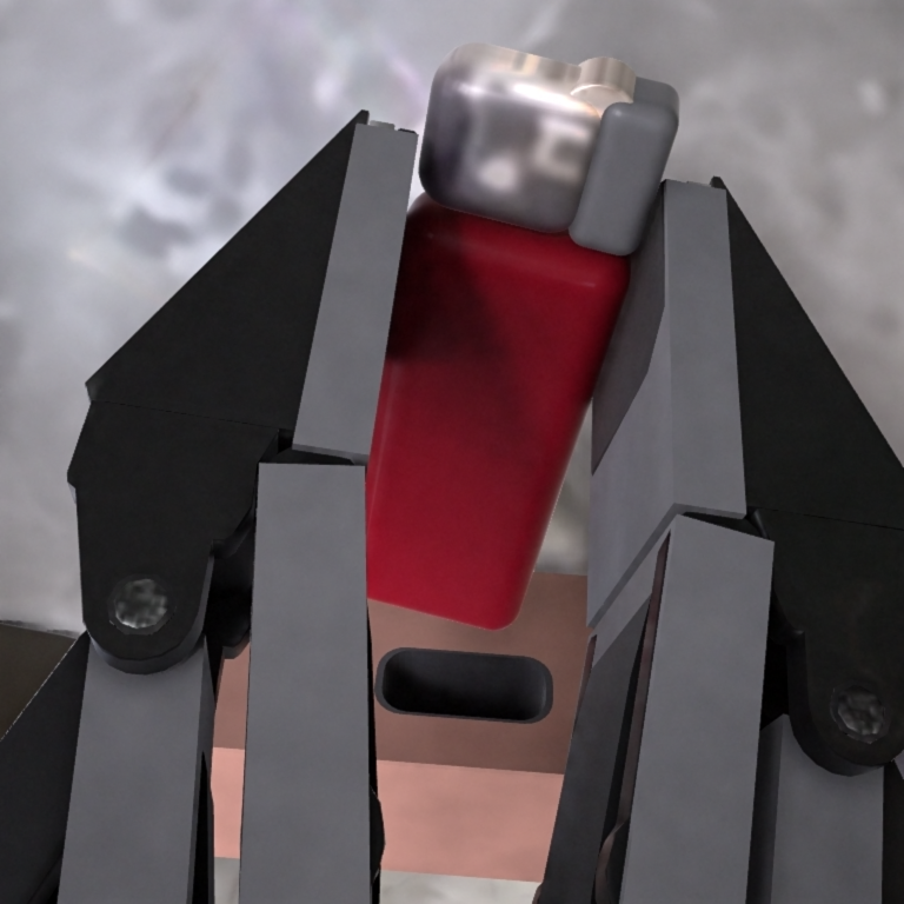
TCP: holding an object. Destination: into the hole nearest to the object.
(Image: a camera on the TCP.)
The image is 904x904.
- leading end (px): (431, 596)
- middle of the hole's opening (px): (464, 684)
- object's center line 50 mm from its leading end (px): (503, 312)
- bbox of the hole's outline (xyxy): [382, 650, 545, 720]
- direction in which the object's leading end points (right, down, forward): [-0.17, 0.73, 0.66]
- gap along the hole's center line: 22.5 mm
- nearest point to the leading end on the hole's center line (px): (472, 591)
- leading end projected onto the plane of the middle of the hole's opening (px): (427, 689)
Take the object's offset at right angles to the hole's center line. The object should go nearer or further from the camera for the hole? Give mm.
Further, 1.4 mm.
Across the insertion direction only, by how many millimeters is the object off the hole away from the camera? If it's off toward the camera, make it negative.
-1.4 mm
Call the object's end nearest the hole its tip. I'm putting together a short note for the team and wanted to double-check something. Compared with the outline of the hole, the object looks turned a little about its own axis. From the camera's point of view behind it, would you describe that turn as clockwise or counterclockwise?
Clockwise
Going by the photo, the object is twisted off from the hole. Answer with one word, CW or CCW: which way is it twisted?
CW
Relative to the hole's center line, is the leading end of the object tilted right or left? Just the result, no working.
left
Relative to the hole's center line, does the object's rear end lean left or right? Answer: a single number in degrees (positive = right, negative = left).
7.6
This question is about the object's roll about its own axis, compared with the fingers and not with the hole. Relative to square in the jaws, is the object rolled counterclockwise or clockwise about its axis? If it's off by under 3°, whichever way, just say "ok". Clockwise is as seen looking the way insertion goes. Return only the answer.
clockwise
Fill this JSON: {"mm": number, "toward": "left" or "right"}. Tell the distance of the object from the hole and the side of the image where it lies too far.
{"mm": 5.8, "toward": "left"}
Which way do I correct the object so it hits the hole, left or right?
right
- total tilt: 7.6°
